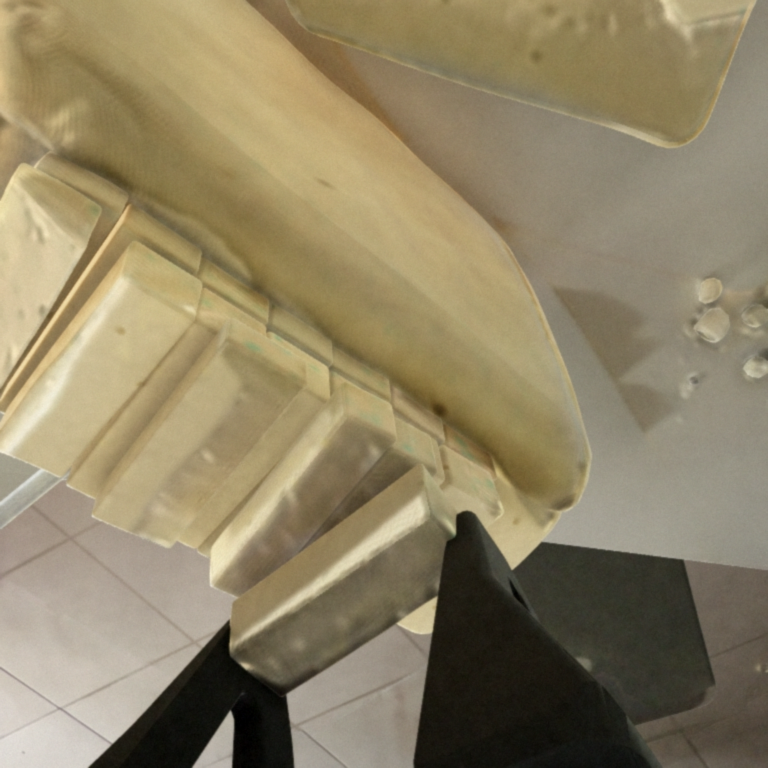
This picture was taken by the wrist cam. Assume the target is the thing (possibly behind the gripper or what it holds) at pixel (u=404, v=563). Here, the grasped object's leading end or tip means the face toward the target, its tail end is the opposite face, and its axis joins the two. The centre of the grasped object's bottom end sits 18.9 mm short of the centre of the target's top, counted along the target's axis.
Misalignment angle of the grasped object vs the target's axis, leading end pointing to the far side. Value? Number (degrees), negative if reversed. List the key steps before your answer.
Leading end at [345, 562]
10 mm back along its center line: [347, 604]
If it were straight, that would be at [347, 603]
The difference has a component of 0.9 px to the far side
At about 3.83 px/mm, that's 0.9 / 3.83 = 0.2 mm
Its tail end leans asin(0.2 / 10) = 1° that way, so its leading end points to the near side
Final answer: -1
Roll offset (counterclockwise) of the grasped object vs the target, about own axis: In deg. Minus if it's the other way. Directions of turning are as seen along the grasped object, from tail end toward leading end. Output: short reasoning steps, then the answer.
Across its leading end, its midline runs from [250, 629] to [451, 486]
Matched to the target, that would run from [262, 635] to [439, 478]
So it's rolled about 7° clockwise
Final answer: -7
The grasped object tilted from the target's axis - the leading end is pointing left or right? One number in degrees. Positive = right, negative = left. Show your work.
Leading end at [345, 562]
10 mm back along its center line: [347, 604]
If it were straight, that would be at [347, 603]
The difference has a component of 0.7 px left
At about 5.65 px/mm, that's 0.7 / 5.65 = 0.1 mm
Its tail end leans asin(0.1 / 10) = 1° that way, so its leading end points right
Final answer: +1
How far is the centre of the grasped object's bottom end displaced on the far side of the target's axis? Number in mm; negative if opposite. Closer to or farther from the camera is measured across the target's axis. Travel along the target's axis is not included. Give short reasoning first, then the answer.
Leading end at [345, 562], target at [404, 563]
Gap along the axis ≈ 18.9 mm
Pushed straight on, it lands at [340, 494]
Its miss has a component of 75.8 px to the near side
Scale that way ≈ 3.42 px/mm
Offset = 75.8 / 3.42 = 22.2 mm
Final answer: -22.2
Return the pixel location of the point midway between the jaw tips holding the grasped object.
[363, 587]
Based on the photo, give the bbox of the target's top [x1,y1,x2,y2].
[309, 480, 506, 636]
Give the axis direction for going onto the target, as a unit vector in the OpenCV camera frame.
[-0.08, -0.56, 0.82]
